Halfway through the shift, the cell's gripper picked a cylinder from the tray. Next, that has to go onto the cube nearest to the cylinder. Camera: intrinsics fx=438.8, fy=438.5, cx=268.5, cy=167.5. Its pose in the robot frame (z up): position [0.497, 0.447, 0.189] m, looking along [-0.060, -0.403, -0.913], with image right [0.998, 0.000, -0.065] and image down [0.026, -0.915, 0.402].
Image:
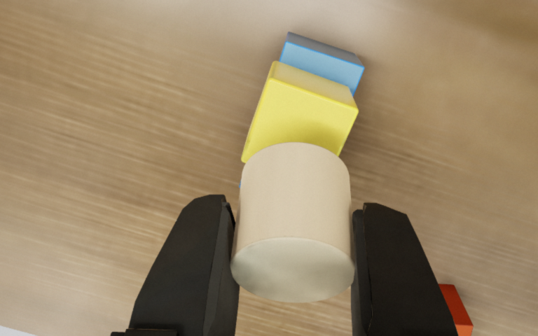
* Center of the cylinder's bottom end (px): (295, 179)
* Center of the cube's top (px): (297, 136)
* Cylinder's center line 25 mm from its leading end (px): (292, 256)
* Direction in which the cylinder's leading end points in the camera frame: [0.07, -0.73, 0.68]
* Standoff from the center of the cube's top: 17 mm
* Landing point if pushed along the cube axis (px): (295, 156)

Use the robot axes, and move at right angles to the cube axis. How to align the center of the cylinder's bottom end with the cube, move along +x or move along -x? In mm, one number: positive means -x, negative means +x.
0

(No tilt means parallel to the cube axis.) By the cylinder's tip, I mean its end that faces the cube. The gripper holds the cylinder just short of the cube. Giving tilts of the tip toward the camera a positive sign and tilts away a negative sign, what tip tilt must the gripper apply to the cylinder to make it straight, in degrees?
-23.2°

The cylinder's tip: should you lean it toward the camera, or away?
away

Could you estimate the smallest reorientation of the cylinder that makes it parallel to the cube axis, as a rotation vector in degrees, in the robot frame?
[-23, 0, 0]

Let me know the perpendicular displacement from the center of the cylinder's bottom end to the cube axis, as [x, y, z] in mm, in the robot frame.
[0.5, 6.6, 0.0]

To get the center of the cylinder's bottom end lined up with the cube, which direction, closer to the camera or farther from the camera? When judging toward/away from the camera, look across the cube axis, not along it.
Closer

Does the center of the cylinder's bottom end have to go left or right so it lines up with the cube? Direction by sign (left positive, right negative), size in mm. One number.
-1

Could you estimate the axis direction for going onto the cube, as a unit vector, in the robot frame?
[0.00, 0.00, -1.00]

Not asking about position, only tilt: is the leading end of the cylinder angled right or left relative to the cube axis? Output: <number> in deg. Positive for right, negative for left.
0.6

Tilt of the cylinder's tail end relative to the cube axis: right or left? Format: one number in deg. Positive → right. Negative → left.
-0.6
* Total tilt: 23.2°
